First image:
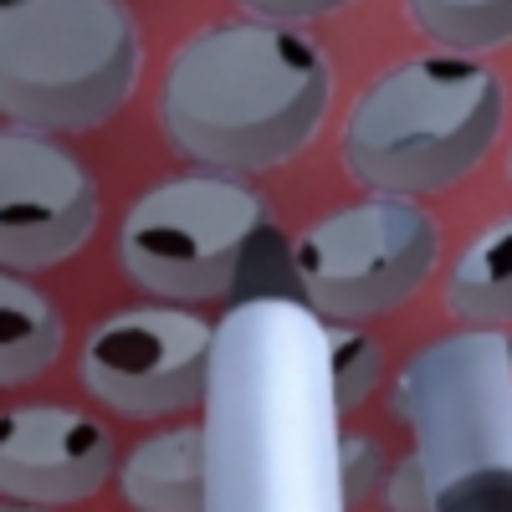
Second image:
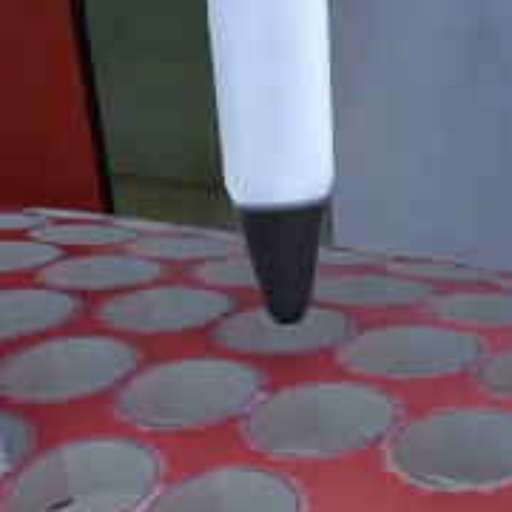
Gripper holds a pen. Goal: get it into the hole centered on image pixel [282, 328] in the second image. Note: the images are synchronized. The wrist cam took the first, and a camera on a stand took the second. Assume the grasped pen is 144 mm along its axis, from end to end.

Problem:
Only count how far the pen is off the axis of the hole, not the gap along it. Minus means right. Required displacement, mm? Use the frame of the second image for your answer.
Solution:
0.6 mm
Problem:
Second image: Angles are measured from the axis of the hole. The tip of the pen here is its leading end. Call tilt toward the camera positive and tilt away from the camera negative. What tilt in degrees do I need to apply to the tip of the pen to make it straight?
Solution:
-6°
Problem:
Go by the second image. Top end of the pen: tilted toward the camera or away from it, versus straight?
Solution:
Away
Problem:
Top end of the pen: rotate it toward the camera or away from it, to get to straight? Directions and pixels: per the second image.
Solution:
Toward
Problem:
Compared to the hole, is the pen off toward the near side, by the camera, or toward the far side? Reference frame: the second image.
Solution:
Toward the near side, 6.4 mm.
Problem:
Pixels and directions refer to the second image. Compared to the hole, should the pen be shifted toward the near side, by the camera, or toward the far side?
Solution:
Toward the far side, 6.4 mm.
